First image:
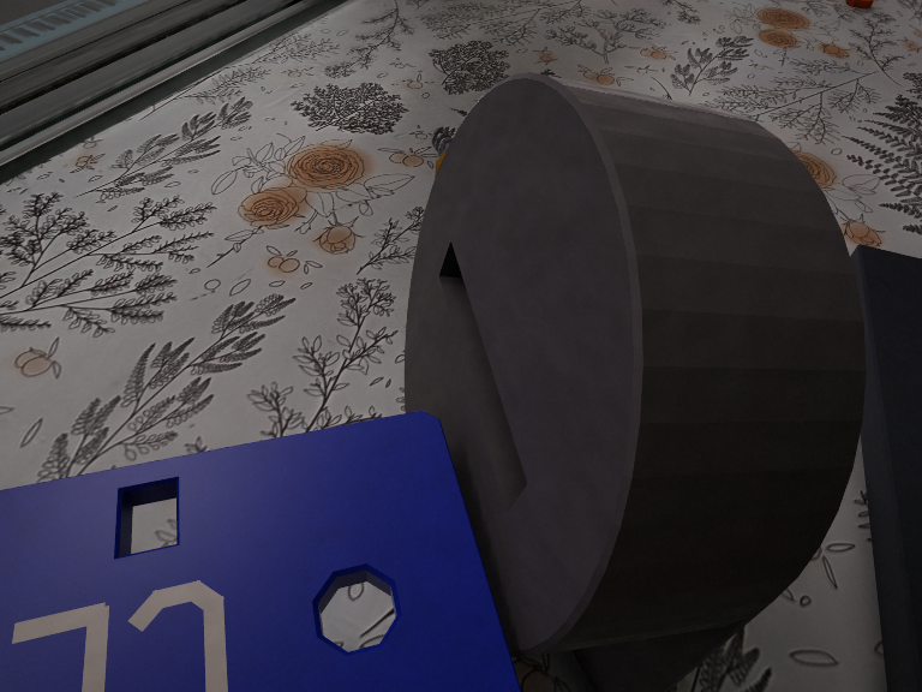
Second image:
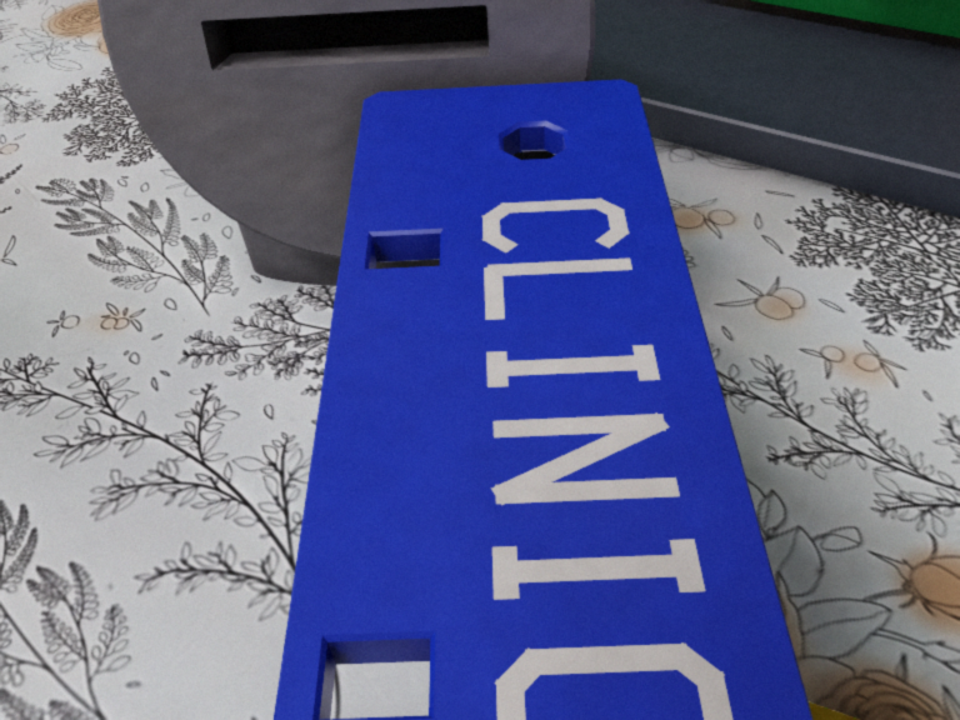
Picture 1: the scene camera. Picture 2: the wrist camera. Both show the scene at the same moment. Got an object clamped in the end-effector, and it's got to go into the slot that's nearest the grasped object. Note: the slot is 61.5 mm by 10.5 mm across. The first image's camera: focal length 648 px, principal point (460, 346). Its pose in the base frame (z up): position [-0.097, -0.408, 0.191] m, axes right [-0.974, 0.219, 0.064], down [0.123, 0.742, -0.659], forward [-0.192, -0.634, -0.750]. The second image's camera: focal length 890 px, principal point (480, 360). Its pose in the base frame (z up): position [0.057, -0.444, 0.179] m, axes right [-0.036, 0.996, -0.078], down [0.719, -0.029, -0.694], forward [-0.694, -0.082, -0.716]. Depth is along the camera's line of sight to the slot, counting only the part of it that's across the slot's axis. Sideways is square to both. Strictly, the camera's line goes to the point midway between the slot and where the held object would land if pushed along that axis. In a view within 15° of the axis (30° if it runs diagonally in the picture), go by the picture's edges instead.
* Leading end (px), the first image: (475, 549)
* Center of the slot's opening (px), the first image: (475, 360)
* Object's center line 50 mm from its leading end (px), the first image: (178, 621)
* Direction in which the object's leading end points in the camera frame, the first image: [0.96, -0.16, 0.22]
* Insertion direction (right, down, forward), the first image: [0.94, 0.03, 0.35]
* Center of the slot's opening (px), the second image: (345, 38)
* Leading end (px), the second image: (500, 99)
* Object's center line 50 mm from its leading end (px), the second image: (509, 244)
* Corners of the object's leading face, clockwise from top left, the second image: (371, 91), (628, 78), (626, 107), (375, 120)
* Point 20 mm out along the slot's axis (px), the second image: (326, 64)
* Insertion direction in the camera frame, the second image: [0.06, -0.55, 0.83]
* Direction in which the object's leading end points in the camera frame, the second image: [-0.02, -0.72, 0.70]
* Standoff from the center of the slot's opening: 0.37 cm
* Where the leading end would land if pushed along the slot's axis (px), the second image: (500, 94)
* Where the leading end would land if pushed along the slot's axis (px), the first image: (494, 547)
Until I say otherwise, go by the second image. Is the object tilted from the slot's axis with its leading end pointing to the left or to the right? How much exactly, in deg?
Left, 9 deg
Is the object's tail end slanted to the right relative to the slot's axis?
Yes
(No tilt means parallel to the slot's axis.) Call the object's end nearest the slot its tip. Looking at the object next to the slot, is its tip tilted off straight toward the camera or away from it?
Its tip is tilted off toward the camera.
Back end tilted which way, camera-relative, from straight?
Away from the camera.
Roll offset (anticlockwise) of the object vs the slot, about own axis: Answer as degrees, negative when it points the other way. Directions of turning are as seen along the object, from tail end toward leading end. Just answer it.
-1
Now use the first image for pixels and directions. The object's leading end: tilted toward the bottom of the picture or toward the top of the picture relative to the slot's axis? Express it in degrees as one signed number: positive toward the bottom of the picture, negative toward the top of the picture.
-10
